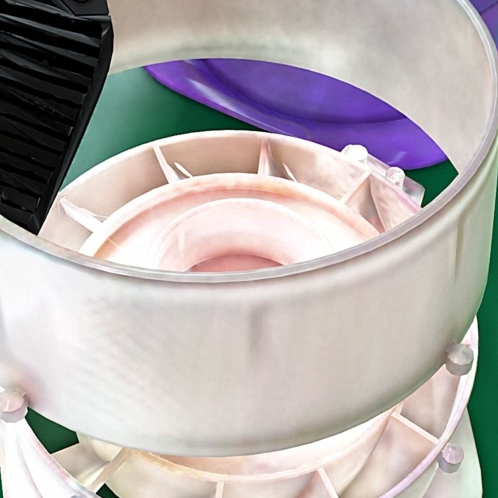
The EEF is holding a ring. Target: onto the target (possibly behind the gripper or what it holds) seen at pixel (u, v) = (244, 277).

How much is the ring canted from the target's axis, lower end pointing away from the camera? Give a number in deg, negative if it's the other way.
-7
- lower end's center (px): (219, 227)
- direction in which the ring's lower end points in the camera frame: [-0.07, 0.62, 0.78]
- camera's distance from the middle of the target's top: 29.7 cm
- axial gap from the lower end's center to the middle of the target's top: 21.8 mm
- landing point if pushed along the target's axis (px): (217, 278)
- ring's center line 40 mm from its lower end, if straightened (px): (223, 113)
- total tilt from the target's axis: 8°
